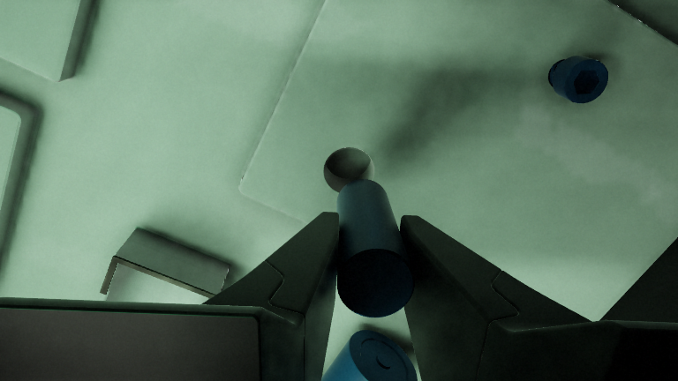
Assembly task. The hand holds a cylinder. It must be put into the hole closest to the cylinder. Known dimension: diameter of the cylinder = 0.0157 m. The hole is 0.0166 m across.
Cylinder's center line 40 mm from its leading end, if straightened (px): [373, 281]
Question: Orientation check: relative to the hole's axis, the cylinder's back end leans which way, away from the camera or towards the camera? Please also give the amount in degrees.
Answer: Towards, 6°
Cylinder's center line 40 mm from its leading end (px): [372, 264]
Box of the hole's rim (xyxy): [323, 147, 373, 194]
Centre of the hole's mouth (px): [348, 171]
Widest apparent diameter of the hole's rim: 50 px
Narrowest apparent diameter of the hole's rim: 46 px
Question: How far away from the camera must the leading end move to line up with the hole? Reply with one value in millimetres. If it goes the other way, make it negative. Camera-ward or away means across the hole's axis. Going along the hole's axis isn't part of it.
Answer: -3.9
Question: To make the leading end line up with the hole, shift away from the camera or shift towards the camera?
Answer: Towards
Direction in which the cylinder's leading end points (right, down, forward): [-0.01, -0.31, 0.95]
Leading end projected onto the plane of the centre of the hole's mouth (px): [359, 181]
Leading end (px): [362, 203]
